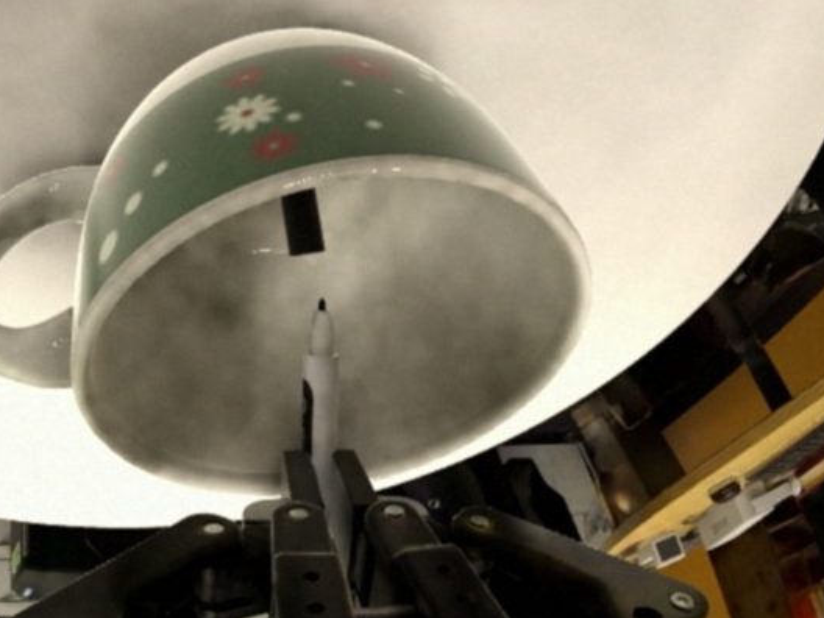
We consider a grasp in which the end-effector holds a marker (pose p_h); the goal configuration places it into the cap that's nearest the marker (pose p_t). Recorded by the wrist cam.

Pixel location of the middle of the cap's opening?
[307, 254]
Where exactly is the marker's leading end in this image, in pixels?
[322, 296]
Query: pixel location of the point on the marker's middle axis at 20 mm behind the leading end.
[320, 369]
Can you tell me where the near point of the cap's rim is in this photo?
[307, 254]
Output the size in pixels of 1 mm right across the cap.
3.7
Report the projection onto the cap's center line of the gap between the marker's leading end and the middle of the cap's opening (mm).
12 mm
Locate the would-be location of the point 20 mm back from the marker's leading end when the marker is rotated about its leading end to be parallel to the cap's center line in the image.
[332, 367]
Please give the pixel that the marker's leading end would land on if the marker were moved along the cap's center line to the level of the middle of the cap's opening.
[315, 253]
